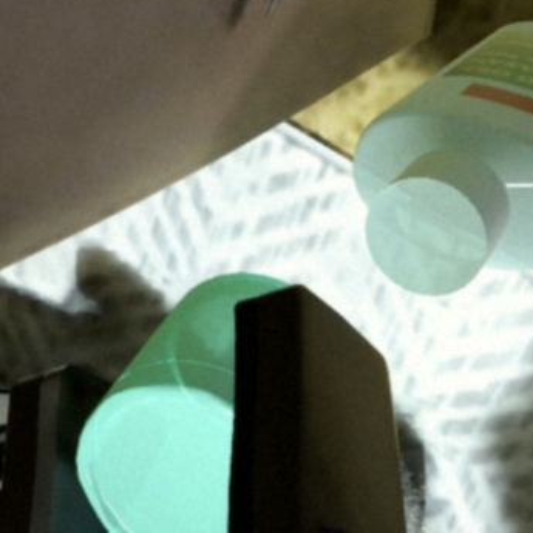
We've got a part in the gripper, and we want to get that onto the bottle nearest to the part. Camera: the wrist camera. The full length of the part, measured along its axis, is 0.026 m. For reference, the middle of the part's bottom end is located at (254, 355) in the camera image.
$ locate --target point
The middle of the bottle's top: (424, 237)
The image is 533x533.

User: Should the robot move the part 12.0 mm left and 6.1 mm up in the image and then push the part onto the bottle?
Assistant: Not yet. That move goes the wrong way. Tilt the part's back end 10° left, pivoting on its leading end. Shift the part 12.0 mm right and 6.1 mm up in the image. Then slide it straight on.
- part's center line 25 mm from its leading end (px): (183, 481)
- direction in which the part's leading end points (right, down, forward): [0.22, -0.33, 0.92]
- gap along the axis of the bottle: 29.0 mm
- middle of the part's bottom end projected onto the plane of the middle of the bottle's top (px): (343, 264)
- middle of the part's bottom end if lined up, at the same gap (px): (348, 328)
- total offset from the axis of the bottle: 13.5 mm
